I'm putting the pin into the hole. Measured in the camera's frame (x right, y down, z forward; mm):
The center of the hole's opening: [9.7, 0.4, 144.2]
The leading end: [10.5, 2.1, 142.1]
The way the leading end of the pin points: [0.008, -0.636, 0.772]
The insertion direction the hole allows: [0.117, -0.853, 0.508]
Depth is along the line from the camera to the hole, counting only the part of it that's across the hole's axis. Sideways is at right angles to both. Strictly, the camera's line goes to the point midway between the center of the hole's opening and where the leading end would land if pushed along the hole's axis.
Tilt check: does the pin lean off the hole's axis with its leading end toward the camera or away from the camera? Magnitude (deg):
Away, 20°
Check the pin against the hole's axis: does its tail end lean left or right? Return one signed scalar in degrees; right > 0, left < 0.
+6
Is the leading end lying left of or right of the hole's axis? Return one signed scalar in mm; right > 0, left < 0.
+1.2
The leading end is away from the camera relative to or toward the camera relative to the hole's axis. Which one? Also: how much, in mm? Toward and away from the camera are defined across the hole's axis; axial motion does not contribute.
Toward, 1.0 mm
